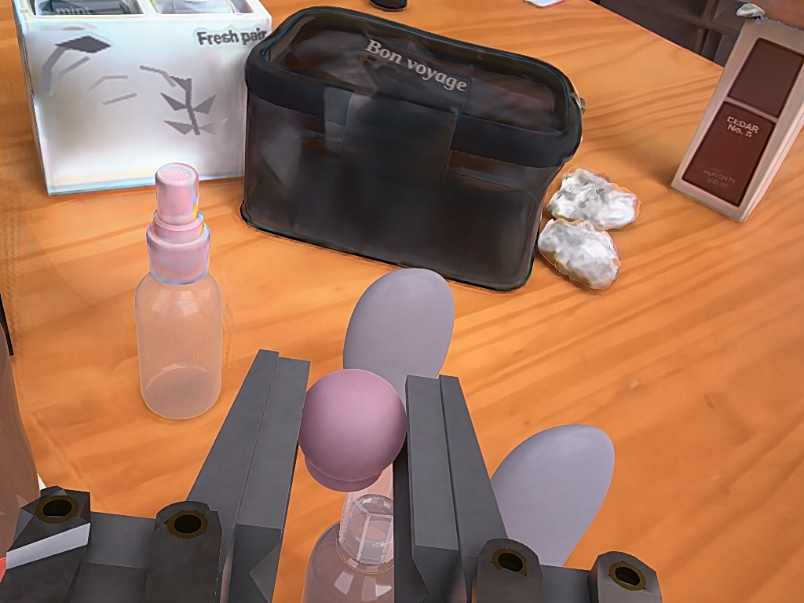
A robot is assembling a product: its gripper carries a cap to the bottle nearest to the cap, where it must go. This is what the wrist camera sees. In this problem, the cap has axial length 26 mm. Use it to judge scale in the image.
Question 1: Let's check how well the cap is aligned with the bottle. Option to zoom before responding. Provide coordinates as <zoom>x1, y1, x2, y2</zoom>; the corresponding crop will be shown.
<zoom>210, 290, 480, 560</zoom>
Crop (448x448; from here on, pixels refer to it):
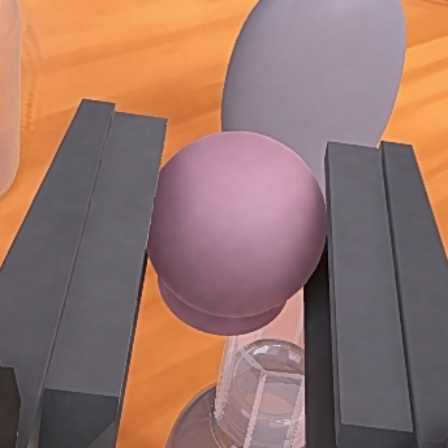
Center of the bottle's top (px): (287, 331)
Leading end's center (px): (223, 280)
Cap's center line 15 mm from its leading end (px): (237, 213)
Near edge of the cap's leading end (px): (210, 335)
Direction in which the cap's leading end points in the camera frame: [-0.17, 0.74, 0.65]
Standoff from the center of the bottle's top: 13.6 mm
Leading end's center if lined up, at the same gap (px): (300, 276)
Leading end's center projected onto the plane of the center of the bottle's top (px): (213, 335)

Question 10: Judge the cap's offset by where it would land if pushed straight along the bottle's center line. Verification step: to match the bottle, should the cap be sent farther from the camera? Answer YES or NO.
YES

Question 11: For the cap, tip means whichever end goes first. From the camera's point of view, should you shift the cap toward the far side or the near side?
The far side

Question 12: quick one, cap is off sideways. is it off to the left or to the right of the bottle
to the left

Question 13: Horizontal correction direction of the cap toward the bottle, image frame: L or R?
R

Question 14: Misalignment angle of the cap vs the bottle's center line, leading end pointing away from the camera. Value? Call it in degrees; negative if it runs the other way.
1

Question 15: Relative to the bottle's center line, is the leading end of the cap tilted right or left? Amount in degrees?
1° left
